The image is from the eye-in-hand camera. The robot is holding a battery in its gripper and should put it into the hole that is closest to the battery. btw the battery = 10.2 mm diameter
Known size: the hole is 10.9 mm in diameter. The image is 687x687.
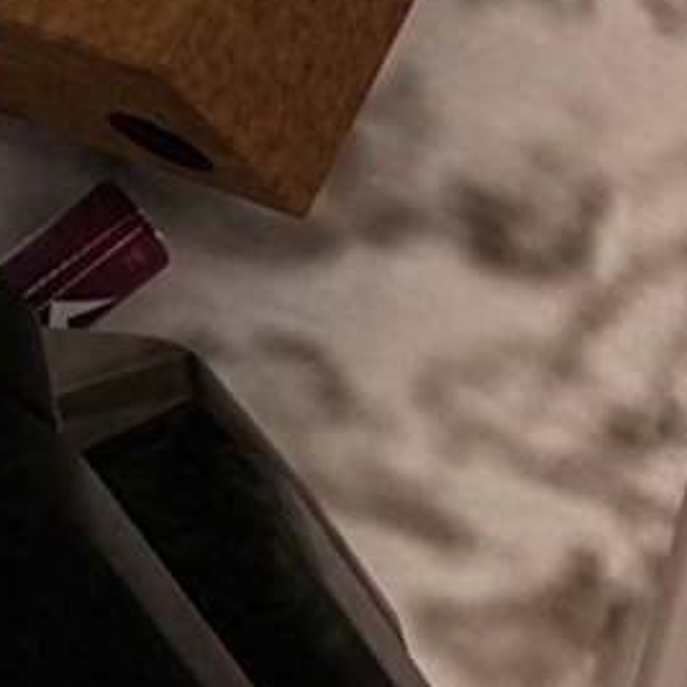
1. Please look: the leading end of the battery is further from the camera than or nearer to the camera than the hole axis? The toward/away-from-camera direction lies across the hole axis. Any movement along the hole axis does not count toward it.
Further
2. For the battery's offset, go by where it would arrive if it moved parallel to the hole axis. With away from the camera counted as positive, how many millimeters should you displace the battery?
-8.6 mm
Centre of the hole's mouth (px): (160,142)
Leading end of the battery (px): (141,218)
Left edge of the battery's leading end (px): (107,176)
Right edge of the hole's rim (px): (213,170)
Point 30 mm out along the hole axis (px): (4,438)
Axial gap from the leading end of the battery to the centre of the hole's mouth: 5.5 mm
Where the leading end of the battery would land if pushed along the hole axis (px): (167,168)
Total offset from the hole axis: 8.7 mm
